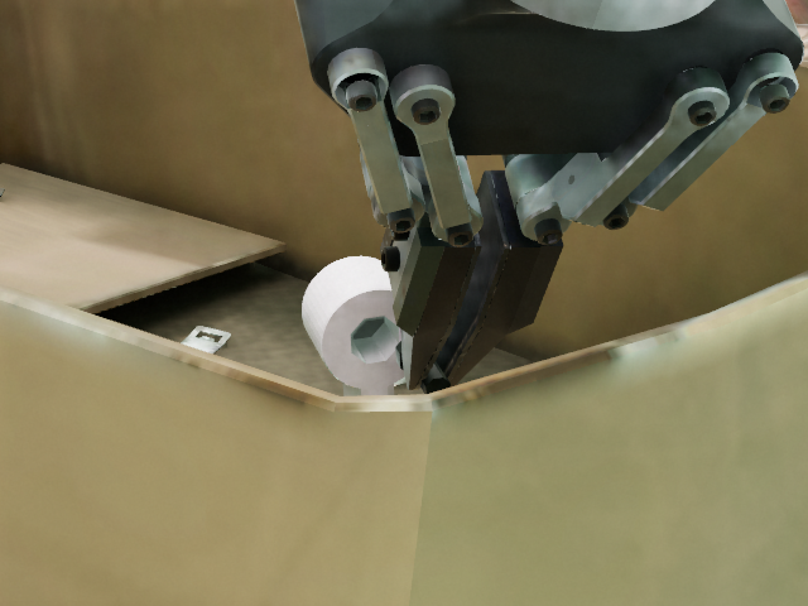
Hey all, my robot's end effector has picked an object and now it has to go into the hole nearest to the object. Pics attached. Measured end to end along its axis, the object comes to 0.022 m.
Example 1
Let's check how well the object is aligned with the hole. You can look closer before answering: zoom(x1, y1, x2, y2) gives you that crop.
zoom(310, 260, 520, 470)
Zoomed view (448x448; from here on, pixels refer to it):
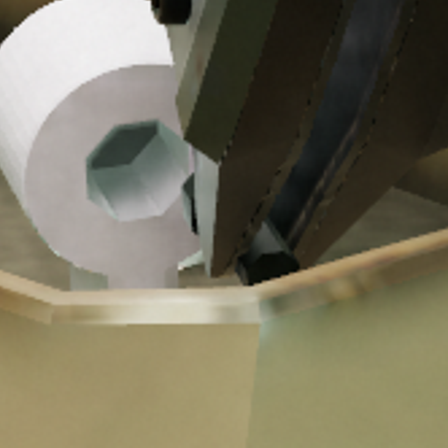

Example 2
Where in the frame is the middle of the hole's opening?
[138, 170]

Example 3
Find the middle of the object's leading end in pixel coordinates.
[221, 195]

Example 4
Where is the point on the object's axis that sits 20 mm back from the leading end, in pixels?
[269, 271]

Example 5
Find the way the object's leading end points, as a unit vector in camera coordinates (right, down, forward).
[-0.24, -0.37, 0.90]

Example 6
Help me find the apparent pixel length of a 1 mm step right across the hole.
9.3

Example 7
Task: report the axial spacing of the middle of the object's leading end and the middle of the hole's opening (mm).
3 mm

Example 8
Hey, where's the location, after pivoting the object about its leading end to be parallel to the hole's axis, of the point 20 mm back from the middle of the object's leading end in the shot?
[274, 277]

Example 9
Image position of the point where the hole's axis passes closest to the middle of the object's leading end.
[146, 183]

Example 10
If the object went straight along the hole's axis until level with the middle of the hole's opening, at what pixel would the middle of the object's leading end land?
[213, 182]

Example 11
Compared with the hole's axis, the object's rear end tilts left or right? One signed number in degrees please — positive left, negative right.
+1

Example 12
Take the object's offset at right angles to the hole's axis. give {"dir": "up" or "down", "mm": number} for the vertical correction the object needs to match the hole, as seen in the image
{"dir": "up", "mm": 2}

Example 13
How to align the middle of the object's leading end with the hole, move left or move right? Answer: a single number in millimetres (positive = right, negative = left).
-8

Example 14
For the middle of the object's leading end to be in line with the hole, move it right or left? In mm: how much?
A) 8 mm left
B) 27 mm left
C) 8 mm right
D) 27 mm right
A

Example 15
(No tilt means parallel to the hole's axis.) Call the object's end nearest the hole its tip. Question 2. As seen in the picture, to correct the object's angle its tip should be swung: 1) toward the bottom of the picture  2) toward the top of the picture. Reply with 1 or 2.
2

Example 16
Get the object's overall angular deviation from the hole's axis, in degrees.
2 deg
